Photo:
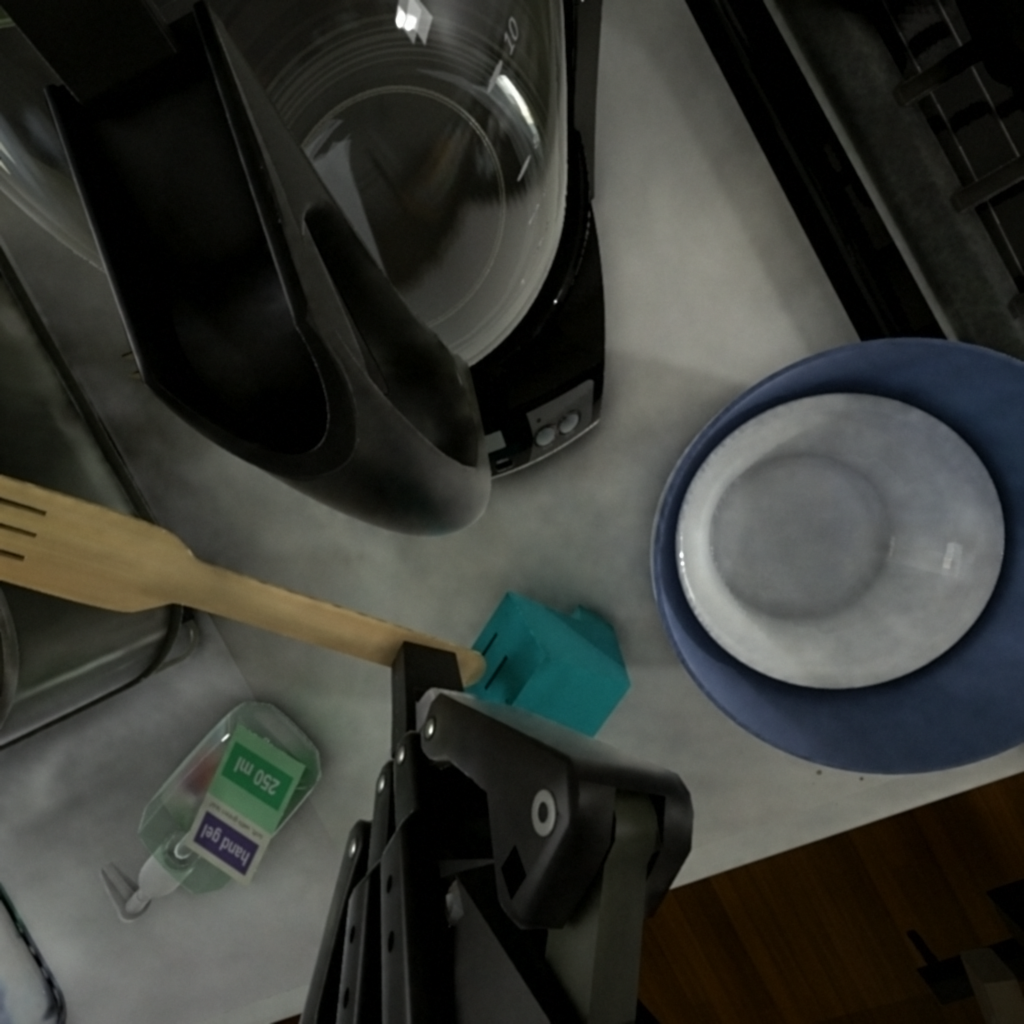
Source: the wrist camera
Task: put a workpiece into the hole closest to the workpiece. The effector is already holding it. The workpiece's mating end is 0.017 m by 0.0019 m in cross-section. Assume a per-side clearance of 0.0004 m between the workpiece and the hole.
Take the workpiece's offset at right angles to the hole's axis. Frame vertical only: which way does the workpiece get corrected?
Toward the top
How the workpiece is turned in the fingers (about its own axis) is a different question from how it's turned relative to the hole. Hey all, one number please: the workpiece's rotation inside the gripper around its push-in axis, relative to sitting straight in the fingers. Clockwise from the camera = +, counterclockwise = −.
-9°
